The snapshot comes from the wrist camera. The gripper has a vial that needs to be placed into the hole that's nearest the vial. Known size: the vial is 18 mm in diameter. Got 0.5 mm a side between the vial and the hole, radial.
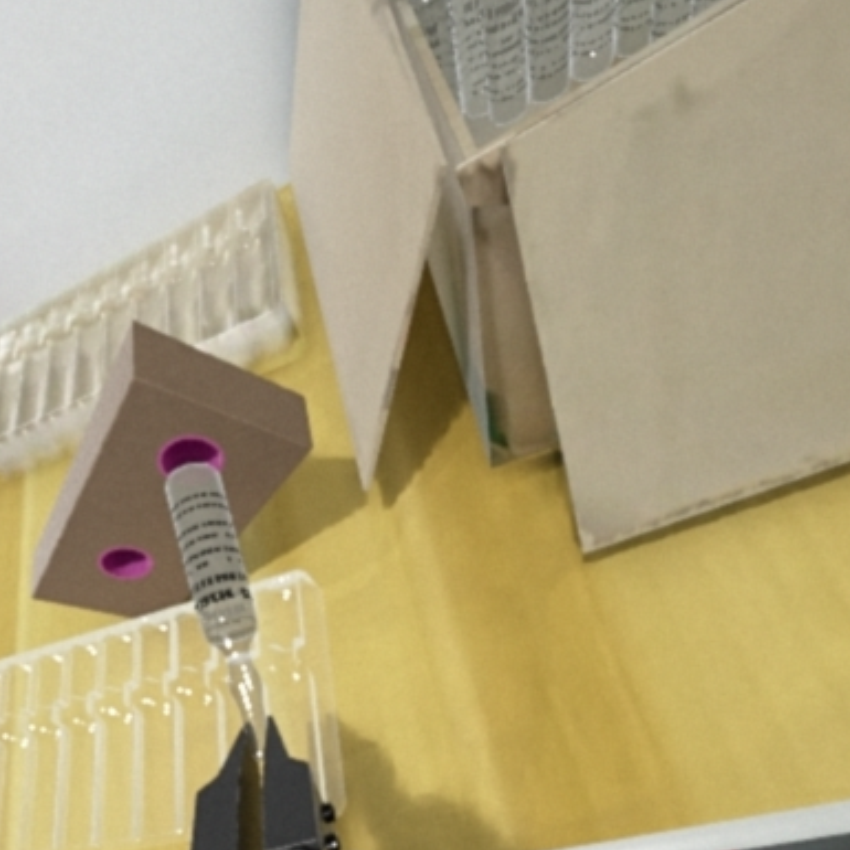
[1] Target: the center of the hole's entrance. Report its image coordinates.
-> [191, 461]

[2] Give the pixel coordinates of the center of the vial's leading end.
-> [191, 477]

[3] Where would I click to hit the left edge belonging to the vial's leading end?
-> [164, 483]

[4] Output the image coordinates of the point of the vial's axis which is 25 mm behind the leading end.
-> [210, 549]

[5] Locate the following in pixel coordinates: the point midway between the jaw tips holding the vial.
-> [262, 719]

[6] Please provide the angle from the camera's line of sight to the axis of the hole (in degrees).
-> 46

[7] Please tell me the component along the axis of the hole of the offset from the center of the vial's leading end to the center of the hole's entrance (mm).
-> 4.2

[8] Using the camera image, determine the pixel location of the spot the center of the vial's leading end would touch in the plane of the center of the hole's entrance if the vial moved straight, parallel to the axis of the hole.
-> [190, 467]

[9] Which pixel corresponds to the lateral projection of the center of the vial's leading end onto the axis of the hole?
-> [191, 471]

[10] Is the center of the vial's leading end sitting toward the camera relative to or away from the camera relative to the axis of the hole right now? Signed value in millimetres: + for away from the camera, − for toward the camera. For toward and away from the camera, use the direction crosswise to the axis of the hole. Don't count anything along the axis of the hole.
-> 2.8

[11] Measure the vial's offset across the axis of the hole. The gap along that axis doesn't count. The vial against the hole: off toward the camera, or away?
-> away

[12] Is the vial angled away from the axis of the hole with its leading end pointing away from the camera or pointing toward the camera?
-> Toward

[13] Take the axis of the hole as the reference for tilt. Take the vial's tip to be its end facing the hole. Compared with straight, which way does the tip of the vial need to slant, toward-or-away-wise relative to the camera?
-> Away from the camera

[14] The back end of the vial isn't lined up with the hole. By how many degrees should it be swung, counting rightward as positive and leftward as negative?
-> -10°
